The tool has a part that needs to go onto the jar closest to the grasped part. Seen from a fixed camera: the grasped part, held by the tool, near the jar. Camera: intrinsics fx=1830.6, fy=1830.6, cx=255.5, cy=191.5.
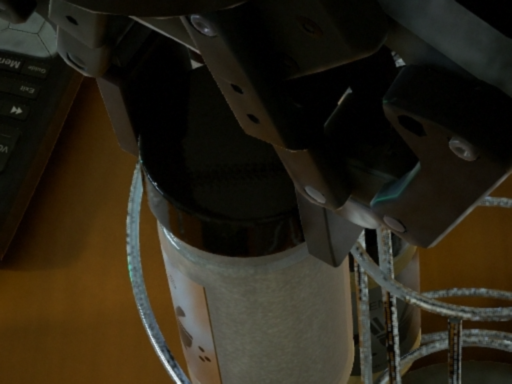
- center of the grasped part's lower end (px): (244, 172)
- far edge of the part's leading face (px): (232, 92)
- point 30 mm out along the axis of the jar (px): (235, 109)
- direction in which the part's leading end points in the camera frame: [0.01, 0.59, 0.81]
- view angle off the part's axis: 36°
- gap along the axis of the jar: 8.3 mm
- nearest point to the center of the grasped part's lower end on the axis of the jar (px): (244, 170)
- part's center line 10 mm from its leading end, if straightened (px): (240, 145)
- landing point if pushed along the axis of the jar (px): (248, 194)
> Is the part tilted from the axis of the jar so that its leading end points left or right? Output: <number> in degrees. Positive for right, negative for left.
-4
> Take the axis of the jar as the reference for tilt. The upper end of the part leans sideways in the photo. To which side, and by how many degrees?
Right, 4°
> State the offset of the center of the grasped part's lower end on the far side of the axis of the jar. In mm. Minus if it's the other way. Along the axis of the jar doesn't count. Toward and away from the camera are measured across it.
-0.5
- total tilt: 4°
